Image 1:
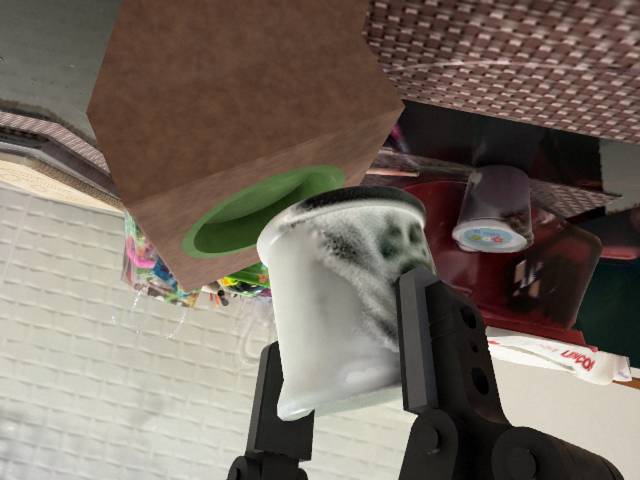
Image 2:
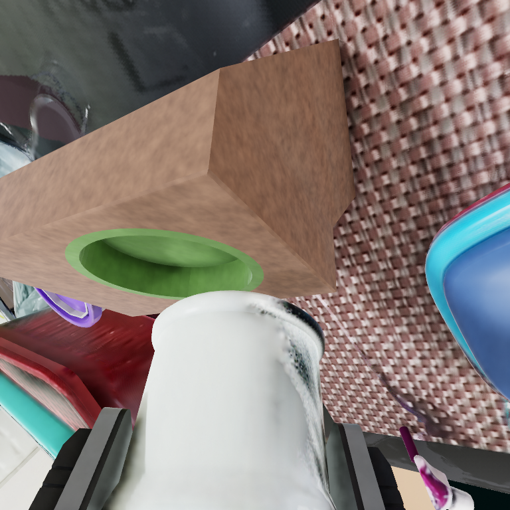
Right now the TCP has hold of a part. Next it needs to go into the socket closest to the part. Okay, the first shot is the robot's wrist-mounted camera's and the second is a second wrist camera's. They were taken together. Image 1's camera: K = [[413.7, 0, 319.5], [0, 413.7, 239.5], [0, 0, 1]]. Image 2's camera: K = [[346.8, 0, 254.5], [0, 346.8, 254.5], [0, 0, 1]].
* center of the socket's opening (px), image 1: [267, 216]
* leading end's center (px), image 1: [340, 231]
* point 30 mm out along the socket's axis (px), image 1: [297, 277]
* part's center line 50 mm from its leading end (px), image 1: [372, 363]
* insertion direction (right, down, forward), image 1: [-0.45, -0.87, 0.21]
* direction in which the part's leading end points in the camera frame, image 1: [-0.19, -0.89, 0.42]
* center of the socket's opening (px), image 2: [169, 273]
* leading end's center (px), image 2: [238, 339]
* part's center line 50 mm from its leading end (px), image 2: [224, 495]
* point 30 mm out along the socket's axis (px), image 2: [158, 349]
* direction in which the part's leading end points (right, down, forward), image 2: [0.05, -0.73, 0.68]
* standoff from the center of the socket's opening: 24.5 mm
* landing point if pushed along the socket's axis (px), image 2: [242, 279]
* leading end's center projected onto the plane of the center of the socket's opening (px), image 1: [312, 177]
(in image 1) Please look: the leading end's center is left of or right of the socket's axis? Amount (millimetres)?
right, 23.7 mm
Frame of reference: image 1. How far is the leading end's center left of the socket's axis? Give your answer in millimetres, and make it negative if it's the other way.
-23.7
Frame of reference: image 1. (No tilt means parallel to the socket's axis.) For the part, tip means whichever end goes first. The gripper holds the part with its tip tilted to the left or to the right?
The tip is tilted to the right.
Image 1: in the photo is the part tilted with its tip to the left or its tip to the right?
right
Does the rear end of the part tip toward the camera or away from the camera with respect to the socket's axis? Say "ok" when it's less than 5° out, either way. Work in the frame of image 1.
toward
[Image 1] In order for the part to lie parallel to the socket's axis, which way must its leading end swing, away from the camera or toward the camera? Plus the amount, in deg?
toward, 13.2°
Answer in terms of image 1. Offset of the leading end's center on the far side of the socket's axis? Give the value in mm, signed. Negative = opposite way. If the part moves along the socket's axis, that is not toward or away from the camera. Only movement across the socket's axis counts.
-18.0
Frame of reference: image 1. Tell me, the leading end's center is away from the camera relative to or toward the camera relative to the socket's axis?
toward
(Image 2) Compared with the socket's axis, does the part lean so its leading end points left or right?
right
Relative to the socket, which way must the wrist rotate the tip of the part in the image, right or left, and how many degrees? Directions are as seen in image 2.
Left, 3.8 degrees
